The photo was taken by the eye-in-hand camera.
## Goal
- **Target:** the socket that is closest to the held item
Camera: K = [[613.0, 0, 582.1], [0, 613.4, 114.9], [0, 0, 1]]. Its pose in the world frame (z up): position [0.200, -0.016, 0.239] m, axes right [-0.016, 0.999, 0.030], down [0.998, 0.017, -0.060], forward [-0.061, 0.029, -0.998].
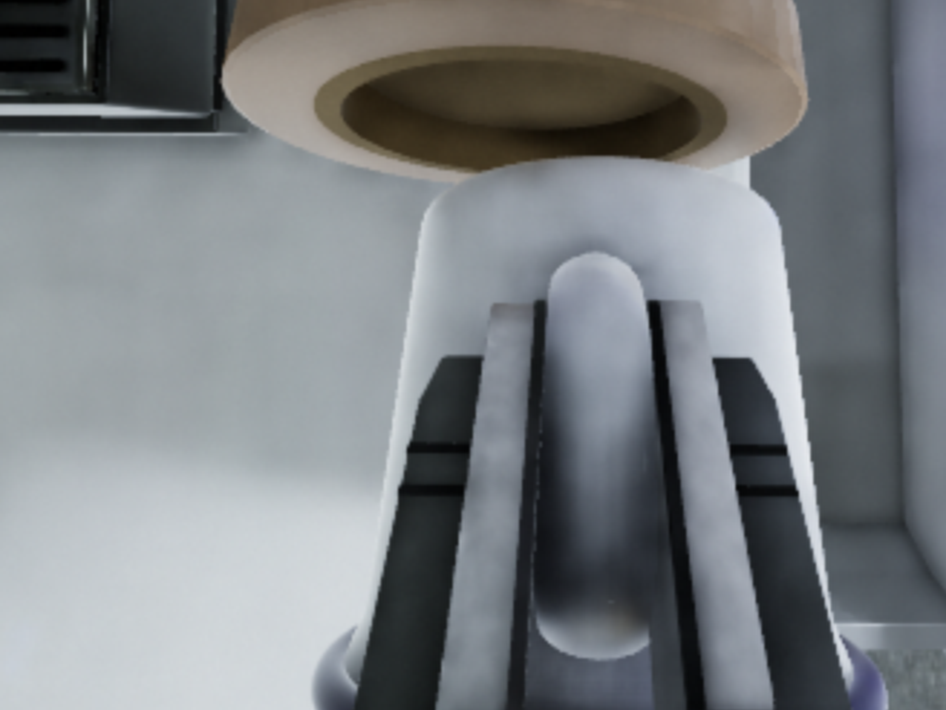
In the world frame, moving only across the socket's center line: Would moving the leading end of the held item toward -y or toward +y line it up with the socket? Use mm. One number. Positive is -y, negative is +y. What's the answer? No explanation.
18
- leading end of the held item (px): (599, 217)
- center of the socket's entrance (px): (525, 131)
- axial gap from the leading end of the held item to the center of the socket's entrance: 20 mm
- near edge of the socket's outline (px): (513, 58)
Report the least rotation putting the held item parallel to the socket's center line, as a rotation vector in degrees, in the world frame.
[0, 9, 1]
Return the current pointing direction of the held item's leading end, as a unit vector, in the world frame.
[-0.91, 0.01, -0.41]
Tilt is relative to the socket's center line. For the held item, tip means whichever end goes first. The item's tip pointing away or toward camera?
away
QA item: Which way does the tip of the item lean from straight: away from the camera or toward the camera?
The tip leans 9° away from the camera.
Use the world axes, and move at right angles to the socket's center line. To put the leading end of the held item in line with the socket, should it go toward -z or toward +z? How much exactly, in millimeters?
Can't tell exactly from this view: somewhere between 3 mm -z and 7 mm +z. A closer look or another angle would help.
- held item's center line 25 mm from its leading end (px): (598, 328)
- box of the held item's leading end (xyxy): [435, 150, 766, 259]
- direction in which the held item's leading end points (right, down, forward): [0.02, -0.88, 0.47]
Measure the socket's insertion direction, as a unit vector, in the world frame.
[-0.96, 0.00, -0.27]
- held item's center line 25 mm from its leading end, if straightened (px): (599, 330)
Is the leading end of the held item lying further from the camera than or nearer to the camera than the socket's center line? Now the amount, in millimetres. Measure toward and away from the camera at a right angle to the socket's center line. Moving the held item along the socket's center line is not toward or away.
Unclear from this view: probably between 3 mm nearer and 6 mm further. I'd look again from closer, or from another side.
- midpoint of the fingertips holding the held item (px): (592, 348)
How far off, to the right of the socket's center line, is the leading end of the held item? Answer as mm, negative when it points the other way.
18
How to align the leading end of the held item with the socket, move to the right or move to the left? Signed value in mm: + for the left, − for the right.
18
